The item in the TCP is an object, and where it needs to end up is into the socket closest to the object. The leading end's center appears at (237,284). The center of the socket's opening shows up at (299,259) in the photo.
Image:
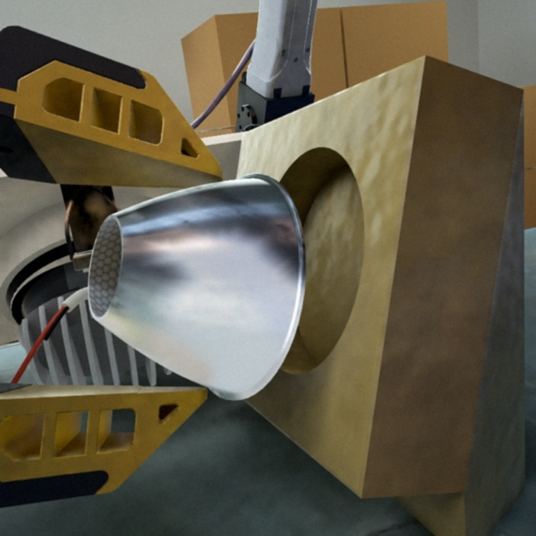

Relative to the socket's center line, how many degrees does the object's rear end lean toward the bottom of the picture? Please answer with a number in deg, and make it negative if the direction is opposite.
-1

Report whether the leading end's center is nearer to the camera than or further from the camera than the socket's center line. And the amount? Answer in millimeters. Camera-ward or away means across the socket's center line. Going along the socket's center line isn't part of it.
7.3 mm further

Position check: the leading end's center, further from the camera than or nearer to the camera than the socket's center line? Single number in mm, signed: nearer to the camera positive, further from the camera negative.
-7.3

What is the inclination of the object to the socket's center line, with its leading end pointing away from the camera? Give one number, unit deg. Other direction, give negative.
9

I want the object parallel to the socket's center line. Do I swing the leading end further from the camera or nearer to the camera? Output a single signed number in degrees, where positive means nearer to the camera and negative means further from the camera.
9

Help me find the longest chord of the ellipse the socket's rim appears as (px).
228

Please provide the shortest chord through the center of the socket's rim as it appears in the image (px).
106

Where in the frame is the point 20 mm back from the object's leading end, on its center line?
(183,277)

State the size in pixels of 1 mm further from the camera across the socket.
1.3

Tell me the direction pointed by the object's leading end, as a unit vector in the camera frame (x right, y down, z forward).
[0.83, 0.13, 0.55]

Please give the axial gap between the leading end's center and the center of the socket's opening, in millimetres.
18.4

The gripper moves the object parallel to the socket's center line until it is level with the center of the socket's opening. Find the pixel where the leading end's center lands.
(285,290)

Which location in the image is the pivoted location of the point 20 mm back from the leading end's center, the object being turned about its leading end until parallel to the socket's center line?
(179,278)

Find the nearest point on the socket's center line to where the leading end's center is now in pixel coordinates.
(249,252)
